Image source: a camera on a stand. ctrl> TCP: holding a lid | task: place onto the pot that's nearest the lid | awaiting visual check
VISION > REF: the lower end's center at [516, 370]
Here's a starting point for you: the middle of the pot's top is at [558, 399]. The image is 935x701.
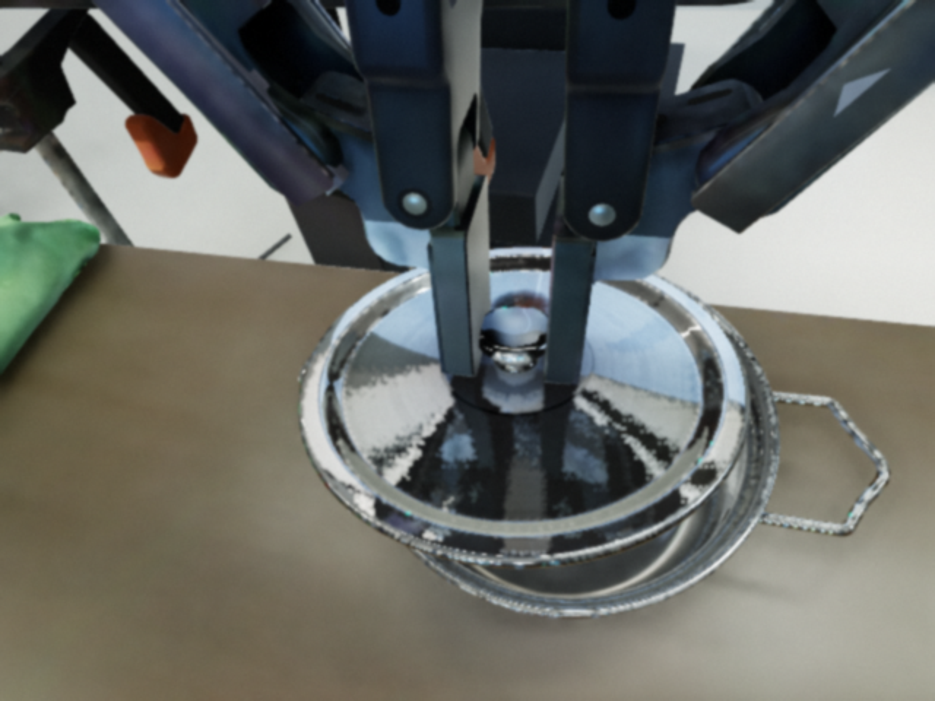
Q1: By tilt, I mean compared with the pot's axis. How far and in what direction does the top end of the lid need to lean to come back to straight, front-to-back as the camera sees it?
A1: 11.8° toward the camera
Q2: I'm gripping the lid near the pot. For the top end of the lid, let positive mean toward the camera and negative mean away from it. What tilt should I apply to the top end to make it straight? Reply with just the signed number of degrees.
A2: 11.8
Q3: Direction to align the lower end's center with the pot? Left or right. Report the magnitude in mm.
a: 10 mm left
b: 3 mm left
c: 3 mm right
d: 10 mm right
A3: d
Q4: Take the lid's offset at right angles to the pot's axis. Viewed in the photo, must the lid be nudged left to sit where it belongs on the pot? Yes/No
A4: No
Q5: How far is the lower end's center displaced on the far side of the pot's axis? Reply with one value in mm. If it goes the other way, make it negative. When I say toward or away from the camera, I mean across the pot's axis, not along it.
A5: 0
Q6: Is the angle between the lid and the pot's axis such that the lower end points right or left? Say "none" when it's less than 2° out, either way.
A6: none
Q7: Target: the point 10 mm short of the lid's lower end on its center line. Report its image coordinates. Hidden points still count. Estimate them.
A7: [515, 337]
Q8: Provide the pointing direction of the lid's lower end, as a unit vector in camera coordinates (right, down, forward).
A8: [0.08, 0.75, 0.66]
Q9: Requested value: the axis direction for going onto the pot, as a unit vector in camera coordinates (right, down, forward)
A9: [0.11, 0.60, 0.79]
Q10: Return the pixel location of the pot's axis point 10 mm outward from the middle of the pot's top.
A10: [559, 376]
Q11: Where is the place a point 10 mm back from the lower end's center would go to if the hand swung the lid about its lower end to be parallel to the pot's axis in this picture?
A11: [514, 343]
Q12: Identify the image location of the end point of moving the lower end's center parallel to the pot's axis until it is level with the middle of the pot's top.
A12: [518, 399]
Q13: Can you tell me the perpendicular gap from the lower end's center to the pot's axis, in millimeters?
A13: 10 mm
